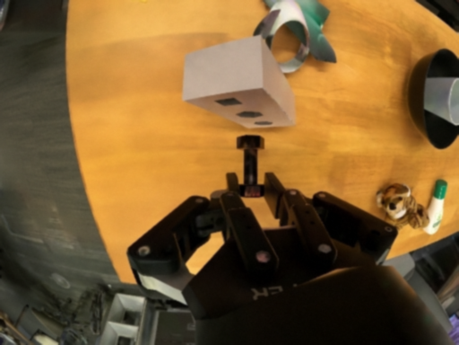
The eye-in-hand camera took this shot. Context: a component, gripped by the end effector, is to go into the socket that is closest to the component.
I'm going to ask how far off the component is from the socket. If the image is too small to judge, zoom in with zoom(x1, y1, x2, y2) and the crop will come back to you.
zoom(200, 80, 350, 230)
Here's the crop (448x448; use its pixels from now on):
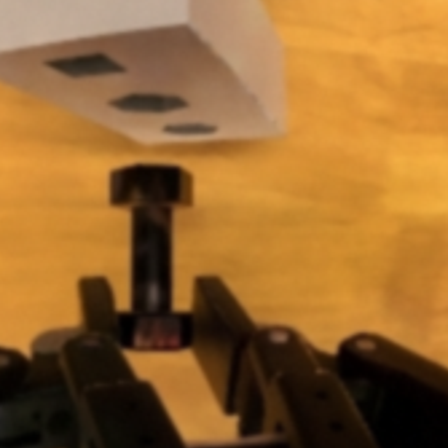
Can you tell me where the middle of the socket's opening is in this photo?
[148, 103]
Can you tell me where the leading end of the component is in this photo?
[151, 169]
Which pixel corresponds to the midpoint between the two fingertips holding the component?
[148, 310]
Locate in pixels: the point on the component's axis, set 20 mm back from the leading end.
[151, 242]
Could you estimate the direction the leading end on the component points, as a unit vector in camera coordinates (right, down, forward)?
[0.01, -1.00, 0.02]
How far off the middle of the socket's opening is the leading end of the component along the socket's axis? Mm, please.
18.2 mm
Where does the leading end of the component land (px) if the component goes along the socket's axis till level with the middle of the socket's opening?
[151, 103]
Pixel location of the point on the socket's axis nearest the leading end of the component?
[149, 169]
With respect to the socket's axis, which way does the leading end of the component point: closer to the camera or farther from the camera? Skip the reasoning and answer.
Farther
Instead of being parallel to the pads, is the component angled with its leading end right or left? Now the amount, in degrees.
2° right
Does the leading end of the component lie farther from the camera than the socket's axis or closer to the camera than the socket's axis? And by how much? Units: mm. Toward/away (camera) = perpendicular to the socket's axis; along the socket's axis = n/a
Unclear from this view: somewhere between 3.0 mm closer and 11.0 mm farther. A closer look or another angle would help.
